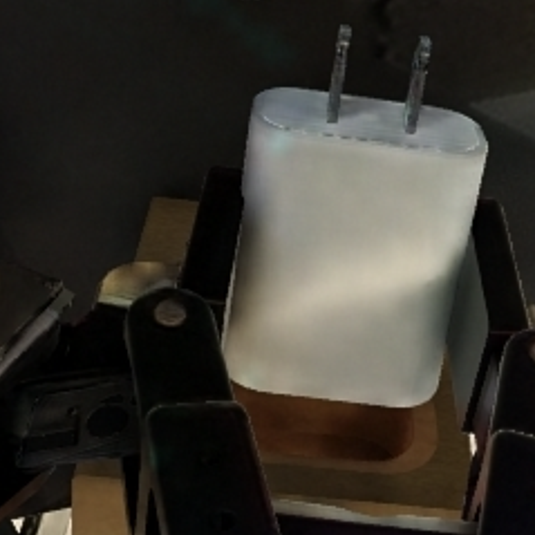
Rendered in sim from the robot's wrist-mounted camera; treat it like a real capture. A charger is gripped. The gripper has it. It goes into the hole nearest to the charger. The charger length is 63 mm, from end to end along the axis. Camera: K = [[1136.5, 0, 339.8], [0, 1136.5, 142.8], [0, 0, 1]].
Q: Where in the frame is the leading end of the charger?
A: (328, 364)
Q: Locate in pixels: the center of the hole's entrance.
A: (309, 409)
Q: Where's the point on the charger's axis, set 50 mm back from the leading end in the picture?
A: (372, 103)
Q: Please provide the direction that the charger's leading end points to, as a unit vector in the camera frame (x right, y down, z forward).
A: [-0.15, 0.92, 0.36]
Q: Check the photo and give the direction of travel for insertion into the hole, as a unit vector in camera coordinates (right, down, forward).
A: [-0.13, 0.88, 0.46]
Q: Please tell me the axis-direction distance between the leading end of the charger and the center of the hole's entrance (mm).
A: 14.4 mm
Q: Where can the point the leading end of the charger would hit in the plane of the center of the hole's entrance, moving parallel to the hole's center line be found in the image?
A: (318, 425)
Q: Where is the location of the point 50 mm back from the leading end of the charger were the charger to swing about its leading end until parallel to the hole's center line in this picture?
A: (366, 116)
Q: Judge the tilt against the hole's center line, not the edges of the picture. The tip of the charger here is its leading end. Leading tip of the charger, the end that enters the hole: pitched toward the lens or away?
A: Toward the lens
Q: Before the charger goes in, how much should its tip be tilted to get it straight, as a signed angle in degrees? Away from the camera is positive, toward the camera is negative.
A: +7°
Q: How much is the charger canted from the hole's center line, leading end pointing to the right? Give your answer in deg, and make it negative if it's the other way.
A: -1
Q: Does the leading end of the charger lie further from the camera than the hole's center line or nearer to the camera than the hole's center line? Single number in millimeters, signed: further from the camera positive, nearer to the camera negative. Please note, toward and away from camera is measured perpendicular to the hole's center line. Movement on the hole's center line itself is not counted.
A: -4.0
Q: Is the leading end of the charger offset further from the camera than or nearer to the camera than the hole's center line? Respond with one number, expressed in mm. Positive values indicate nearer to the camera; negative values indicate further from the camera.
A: 4.0
